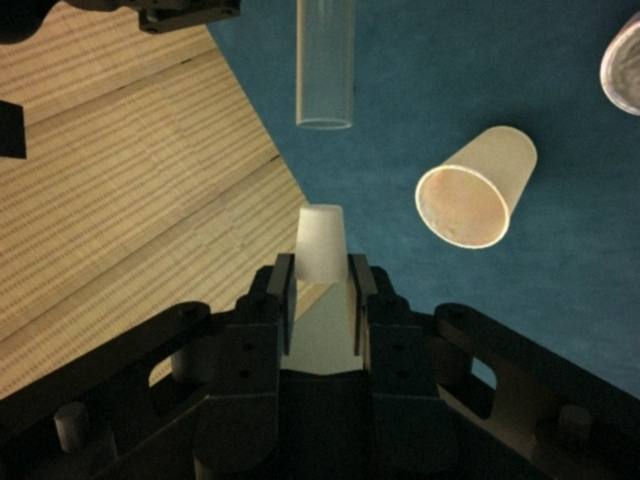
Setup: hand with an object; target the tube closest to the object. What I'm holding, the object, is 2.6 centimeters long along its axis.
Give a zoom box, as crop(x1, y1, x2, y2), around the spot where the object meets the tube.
crop(200, 110, 430, 340)
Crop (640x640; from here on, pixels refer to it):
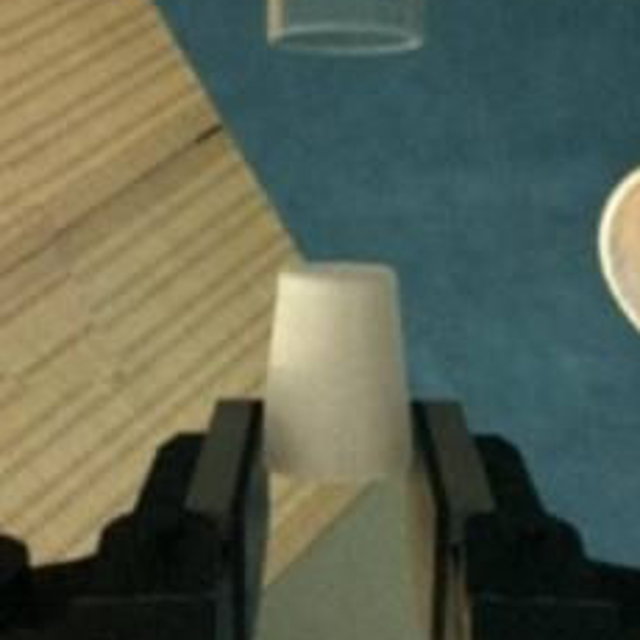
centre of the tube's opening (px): [345, 43]
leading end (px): [338, 268]
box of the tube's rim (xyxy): [276, 32, 415, 54]
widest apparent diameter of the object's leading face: 117 px
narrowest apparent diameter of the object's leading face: 13 px
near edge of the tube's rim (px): [346, 32]
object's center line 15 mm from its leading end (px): [336, 380]
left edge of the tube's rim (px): [276, 42]
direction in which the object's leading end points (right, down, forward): [0.01, -0.98, -0.19]
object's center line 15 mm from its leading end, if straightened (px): [336, 382]
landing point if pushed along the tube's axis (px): [341, 33]
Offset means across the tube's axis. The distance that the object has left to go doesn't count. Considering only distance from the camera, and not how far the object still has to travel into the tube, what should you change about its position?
Move it farther from the camera
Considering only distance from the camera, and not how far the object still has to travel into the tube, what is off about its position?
It is too close to the camera
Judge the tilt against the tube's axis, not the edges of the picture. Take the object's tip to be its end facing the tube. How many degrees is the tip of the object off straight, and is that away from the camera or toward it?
4°, toward the camera
